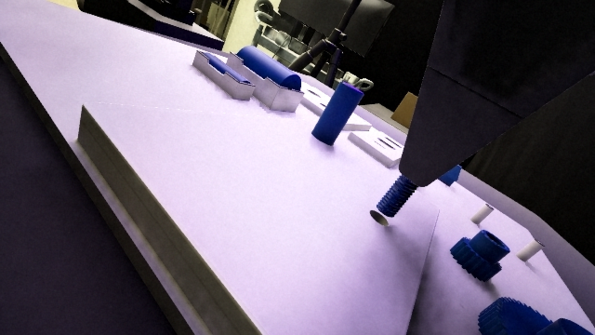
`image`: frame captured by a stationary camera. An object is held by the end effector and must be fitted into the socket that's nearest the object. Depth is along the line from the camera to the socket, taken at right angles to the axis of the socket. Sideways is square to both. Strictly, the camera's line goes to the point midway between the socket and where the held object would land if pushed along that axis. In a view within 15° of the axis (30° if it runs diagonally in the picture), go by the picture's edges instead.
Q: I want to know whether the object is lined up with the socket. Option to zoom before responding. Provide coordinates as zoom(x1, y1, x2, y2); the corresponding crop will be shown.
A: zoom(340, 170, 440, 270)
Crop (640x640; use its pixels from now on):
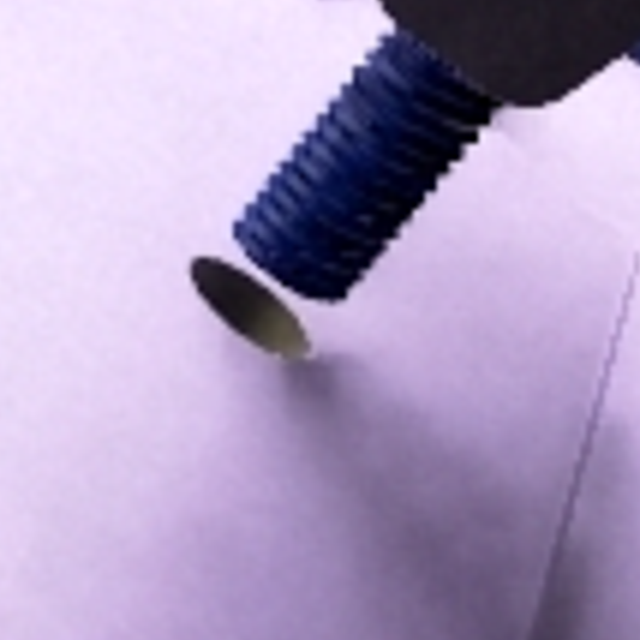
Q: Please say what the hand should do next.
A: It's lined up and straight, so guide it straight in.
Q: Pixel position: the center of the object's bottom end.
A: x=286, y=262
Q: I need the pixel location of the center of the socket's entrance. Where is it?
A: x=250, y=305
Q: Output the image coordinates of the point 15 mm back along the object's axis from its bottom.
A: x=432, y=82
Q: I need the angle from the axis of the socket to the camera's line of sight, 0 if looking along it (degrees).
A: 67 deg
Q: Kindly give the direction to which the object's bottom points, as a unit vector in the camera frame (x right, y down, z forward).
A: [-0.45, 0.80, 0.40]
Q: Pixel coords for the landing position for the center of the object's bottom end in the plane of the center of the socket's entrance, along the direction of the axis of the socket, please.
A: x=251, y=305
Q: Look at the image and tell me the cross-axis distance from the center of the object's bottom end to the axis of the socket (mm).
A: 0.2 mm
